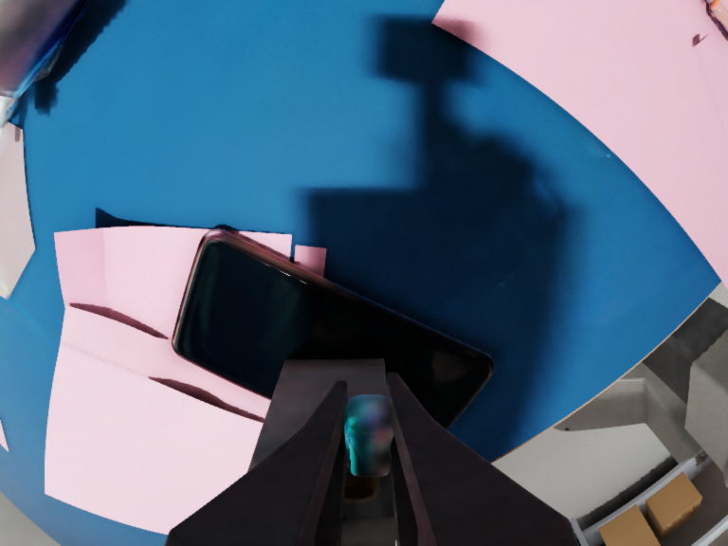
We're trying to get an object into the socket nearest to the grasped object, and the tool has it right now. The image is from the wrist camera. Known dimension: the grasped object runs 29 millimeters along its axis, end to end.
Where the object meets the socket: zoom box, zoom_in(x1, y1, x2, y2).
zoom_in(290, 330, 460, 500)
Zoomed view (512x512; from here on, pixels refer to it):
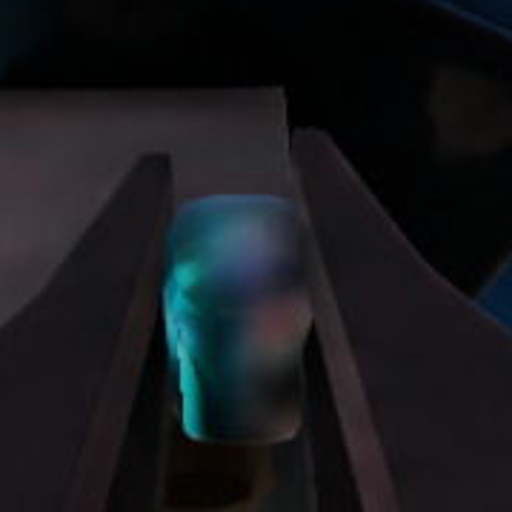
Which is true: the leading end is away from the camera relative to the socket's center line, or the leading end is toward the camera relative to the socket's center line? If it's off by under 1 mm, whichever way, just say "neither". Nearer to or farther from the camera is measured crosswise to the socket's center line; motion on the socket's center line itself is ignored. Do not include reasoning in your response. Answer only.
away
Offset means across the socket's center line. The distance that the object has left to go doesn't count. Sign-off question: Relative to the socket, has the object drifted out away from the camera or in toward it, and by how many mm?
Out away from the camera, 4.8 mm
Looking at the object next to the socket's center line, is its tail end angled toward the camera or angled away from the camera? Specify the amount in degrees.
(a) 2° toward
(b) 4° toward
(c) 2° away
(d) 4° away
b
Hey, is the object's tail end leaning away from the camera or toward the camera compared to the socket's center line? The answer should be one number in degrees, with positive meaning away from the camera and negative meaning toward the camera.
-4
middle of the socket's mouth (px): (187, 450)
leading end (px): (241, 403)
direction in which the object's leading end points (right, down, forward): [0.02, 0.92, 0.40]
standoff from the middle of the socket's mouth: 2.2 mm
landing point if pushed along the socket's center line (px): (241, 415)
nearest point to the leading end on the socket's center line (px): (186, 438)
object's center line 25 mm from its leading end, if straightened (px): (237, 244)
